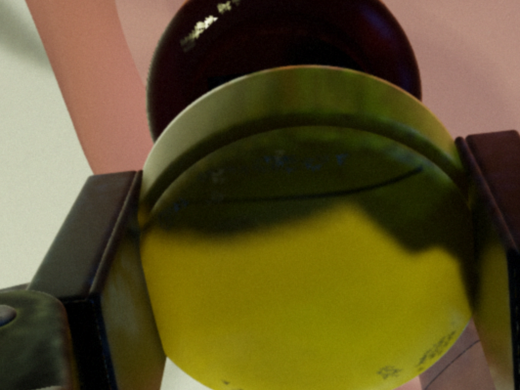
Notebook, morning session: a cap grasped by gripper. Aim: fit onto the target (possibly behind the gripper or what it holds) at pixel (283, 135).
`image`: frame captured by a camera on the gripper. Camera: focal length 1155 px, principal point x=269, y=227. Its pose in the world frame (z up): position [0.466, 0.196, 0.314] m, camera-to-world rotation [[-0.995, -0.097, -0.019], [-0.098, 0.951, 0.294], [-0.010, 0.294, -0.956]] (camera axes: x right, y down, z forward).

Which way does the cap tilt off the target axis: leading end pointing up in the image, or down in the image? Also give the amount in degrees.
19° up

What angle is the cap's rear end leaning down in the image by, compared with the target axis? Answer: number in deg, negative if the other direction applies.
19

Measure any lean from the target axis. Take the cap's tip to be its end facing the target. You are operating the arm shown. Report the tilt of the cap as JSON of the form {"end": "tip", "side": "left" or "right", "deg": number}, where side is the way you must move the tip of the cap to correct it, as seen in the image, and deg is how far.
{"end": "tip", "side": "right", "deg": 3}

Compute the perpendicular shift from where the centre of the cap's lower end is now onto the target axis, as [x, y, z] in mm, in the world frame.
[2.2, 0.0, 0.0]

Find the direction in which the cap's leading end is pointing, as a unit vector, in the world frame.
[0.08, -0.32, -0.94]

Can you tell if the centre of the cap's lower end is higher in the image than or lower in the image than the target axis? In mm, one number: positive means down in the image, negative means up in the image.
0

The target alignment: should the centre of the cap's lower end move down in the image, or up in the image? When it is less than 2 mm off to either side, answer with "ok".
ok

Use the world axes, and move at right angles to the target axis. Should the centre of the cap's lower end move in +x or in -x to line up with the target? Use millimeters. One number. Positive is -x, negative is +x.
-2

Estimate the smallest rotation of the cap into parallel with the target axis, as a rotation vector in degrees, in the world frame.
[19, 5, 0]

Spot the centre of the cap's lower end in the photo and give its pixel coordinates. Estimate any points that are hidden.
x=302, y=212

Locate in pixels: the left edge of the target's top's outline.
x=180, y=135

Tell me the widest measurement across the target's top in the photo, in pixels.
206

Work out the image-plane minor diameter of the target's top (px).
199

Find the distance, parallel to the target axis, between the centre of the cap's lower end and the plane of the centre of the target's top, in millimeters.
Unclear when looking along the axis: roughly 28 to 47 mm. A look from the side would help.

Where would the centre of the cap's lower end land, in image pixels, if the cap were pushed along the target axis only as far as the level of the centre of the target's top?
x=298, y=137
